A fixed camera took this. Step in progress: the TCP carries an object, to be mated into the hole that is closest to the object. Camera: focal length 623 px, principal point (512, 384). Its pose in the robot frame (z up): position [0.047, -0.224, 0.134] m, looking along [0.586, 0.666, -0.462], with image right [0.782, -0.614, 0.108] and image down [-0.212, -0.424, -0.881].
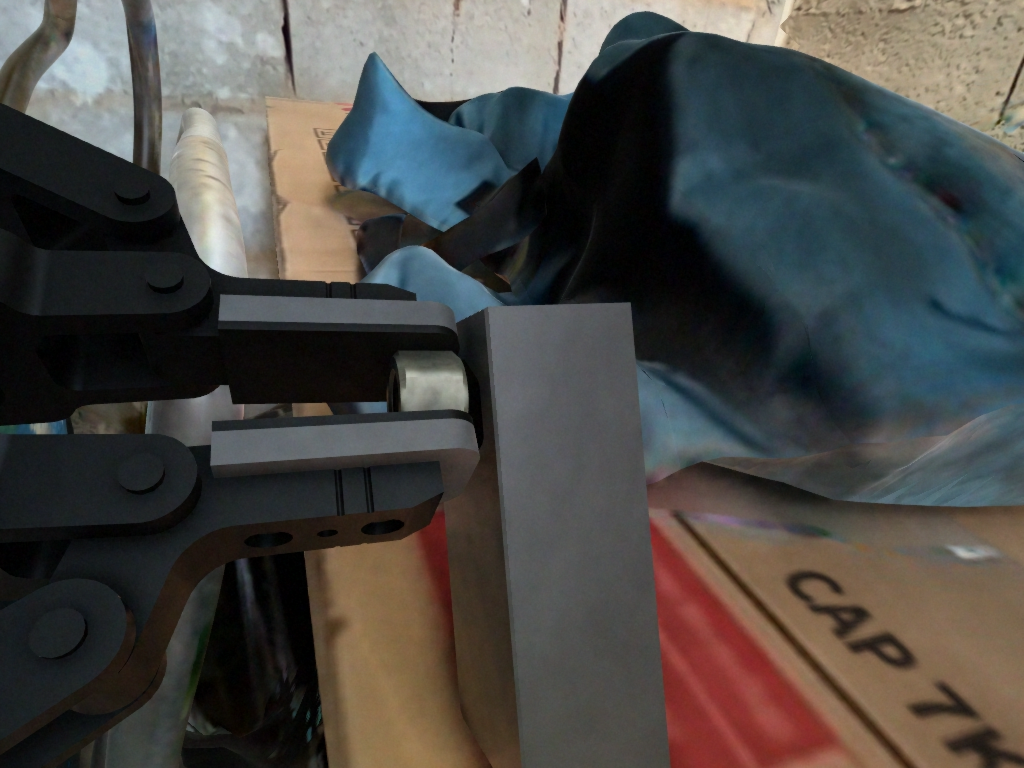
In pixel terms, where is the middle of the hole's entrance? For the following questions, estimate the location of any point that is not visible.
(467, 411)
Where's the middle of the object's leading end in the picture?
(457, 398)
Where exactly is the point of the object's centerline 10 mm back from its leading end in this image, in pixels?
(399, 400)
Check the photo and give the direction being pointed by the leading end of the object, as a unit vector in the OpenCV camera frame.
[0.94, -0.02, 0.34]
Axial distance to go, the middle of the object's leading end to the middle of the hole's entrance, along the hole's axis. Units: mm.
3.1 mm
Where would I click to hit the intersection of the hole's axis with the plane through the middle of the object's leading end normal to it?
(450, 412)
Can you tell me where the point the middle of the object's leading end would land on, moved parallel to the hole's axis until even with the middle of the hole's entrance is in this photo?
(474, 397)
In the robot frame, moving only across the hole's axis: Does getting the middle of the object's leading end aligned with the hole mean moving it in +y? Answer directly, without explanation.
Yes
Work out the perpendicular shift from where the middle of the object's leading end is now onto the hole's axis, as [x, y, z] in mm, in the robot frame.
[0.9, 2.9, -4.7]
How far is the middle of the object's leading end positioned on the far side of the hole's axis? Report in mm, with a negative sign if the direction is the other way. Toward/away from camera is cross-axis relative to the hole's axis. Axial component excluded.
-5.1
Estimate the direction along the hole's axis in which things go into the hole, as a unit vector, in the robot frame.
[0.95, -0.31, 0.00]
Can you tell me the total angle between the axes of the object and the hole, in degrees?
3 deg
